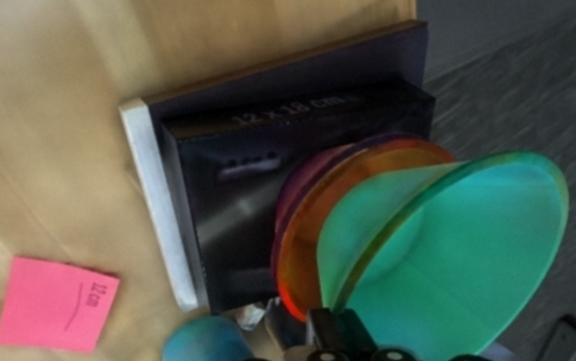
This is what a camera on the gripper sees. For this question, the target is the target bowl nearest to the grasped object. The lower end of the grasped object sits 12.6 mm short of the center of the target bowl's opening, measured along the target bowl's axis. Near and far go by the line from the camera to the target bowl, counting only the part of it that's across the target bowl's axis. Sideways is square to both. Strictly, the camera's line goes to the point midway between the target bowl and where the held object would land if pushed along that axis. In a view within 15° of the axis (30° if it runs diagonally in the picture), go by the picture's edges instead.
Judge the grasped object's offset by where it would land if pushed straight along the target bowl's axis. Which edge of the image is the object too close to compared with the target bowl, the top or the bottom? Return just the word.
top
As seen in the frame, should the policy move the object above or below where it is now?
Below
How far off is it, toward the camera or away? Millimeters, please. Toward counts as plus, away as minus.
+26.6 mm
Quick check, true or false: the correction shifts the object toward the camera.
False
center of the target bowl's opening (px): (376, 246)
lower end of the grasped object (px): (369, 231)
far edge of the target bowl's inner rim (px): (418, 283)
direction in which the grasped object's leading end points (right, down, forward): [-0.42, -0.55, 0.72]
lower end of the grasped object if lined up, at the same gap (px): (389, 258)
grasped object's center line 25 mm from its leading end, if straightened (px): (400, 258)
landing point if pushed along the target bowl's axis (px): (356, 219)
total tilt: 3 degrees
